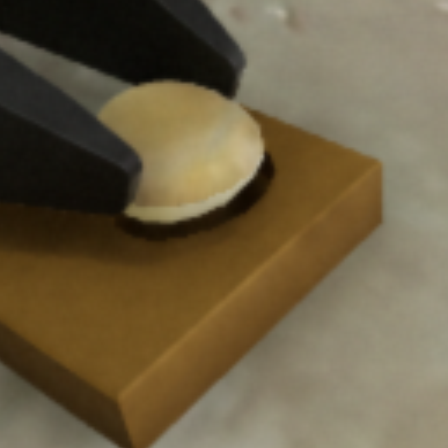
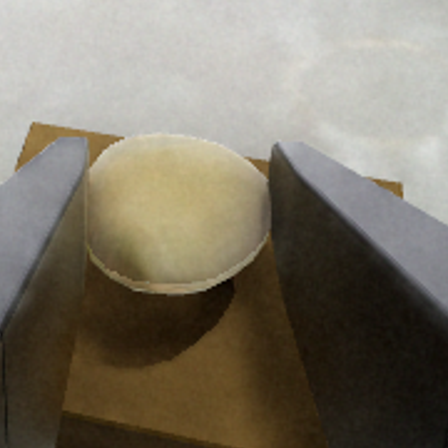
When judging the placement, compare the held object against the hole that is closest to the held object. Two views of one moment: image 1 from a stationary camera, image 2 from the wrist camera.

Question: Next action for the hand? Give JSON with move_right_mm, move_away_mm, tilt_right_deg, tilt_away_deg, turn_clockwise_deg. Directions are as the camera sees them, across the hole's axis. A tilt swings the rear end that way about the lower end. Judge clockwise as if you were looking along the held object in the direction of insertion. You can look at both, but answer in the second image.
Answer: {"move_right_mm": -5.1, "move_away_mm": -3.4, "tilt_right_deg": 1, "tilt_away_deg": -8, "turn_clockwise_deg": 0}
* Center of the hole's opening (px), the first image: [181, 177]
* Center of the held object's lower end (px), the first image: [172, 169]
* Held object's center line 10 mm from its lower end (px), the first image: [172, 119]
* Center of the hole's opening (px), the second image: [133, 268]
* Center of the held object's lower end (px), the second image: [172, 228]
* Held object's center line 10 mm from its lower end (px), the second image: [176, 178]
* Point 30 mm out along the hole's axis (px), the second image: [141, 136]
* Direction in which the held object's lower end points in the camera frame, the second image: [-0.01, 0.80, 0.60]
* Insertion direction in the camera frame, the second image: [-0.01, 0.71, 0.70]
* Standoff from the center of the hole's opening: 6.5 mm
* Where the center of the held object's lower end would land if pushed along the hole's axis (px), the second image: [169, 252]
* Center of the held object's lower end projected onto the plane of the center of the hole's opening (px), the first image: [178, 200]

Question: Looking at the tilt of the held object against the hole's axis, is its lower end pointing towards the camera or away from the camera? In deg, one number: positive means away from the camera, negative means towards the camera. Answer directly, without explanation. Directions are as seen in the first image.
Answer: 5

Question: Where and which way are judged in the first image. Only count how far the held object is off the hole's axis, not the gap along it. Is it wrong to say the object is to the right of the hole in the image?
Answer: Yes

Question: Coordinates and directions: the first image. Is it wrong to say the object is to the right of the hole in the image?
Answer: Yes

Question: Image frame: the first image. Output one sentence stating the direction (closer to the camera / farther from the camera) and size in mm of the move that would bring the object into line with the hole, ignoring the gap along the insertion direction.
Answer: Move it 6.1 mm farther from the camera.

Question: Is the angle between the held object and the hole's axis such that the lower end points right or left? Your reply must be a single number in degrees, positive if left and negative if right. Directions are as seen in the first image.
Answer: 7

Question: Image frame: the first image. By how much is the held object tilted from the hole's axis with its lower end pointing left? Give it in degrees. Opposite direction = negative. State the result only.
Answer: 7
